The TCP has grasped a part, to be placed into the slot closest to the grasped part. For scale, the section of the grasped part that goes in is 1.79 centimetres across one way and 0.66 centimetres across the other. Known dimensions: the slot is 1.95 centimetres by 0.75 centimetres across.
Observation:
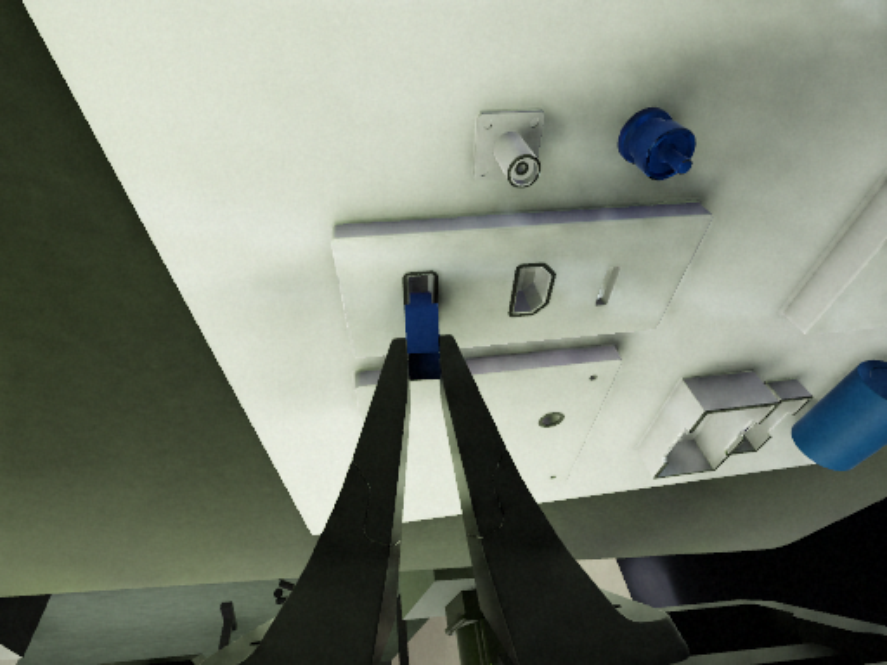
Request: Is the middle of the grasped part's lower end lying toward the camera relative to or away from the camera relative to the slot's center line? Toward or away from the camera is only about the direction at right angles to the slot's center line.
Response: away
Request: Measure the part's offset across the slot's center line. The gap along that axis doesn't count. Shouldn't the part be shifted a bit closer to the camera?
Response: Yes
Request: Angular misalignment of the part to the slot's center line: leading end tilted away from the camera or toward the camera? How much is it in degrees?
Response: away, 10 deg
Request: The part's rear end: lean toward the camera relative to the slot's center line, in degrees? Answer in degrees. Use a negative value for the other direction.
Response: +10
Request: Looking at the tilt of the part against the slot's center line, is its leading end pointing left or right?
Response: right
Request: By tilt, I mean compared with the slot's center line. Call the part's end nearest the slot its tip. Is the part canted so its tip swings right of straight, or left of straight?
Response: Right
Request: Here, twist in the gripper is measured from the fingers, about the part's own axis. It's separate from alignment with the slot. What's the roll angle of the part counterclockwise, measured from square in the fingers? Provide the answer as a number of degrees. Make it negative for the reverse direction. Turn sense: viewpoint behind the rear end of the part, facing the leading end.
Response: -1
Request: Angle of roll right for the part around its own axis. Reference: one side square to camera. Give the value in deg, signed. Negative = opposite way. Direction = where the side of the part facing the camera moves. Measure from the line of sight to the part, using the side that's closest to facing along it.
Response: +1
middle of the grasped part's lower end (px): [421, 316]
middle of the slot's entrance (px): [420, 300]
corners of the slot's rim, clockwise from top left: [407, 277], [432, 275], [432, 321], [410, 323]
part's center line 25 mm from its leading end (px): [423, 364]
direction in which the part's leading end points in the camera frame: [-0.07, -0.56, 0.82]
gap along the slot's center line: 3.7 mm
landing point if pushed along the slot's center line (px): [419, 308]
